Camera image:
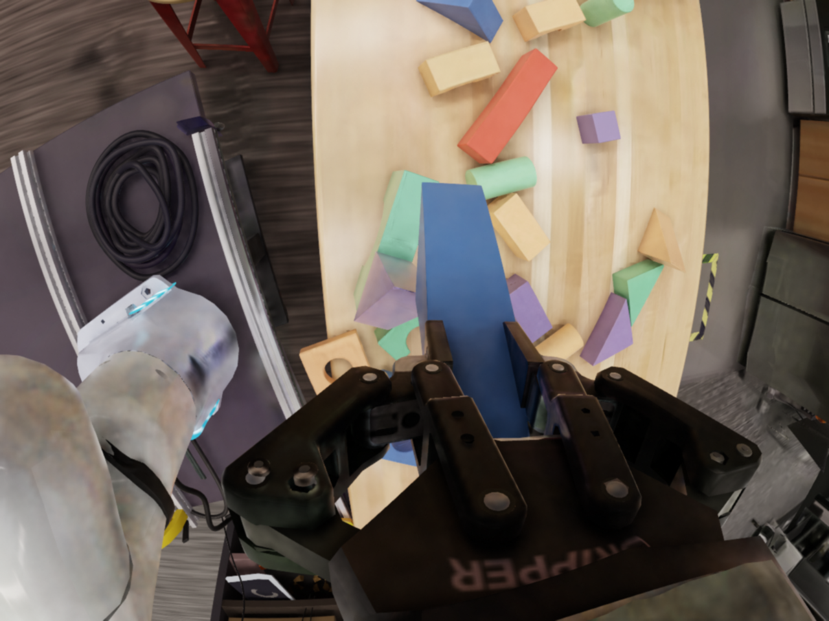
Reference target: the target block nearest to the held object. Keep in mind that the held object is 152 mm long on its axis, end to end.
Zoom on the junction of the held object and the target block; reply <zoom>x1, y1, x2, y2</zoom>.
<zoom>270, 30, 680, 440</zoom>
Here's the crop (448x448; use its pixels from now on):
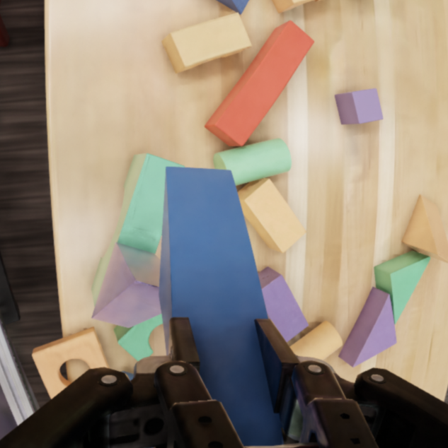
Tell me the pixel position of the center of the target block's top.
(151, 204)
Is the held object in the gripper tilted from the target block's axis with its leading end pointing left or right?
right
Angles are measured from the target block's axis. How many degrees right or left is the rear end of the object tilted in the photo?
9° left.
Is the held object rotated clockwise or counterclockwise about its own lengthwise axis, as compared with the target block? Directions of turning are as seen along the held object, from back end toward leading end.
counterclockwise
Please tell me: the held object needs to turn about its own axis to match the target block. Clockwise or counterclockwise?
clockwise
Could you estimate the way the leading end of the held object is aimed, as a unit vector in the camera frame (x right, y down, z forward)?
[-0.04, -0.36, 0.93]
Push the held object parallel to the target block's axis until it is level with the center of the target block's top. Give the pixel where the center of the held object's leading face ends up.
(146, 207)
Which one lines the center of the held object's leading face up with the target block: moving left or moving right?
right
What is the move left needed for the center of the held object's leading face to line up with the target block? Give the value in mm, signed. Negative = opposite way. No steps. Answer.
-4.4
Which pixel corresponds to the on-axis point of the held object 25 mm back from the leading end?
(199, 244)
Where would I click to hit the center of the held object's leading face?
(193, 234)
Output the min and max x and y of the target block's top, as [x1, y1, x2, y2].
[116, 152, 185, 254]
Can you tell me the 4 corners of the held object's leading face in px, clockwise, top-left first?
(165, 165), (230, 170), (219, 297), (158, 295)
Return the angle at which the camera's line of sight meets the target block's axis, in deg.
12
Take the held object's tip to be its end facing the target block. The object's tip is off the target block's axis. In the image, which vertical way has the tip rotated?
Up
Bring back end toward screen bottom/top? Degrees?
Toward screen top, 3°
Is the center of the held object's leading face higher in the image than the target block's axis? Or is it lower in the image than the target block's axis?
lower
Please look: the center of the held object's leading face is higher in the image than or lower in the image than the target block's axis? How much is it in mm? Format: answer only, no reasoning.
2.7 mm lower
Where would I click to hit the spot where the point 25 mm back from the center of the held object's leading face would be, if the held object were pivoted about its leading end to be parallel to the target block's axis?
(207, 241)
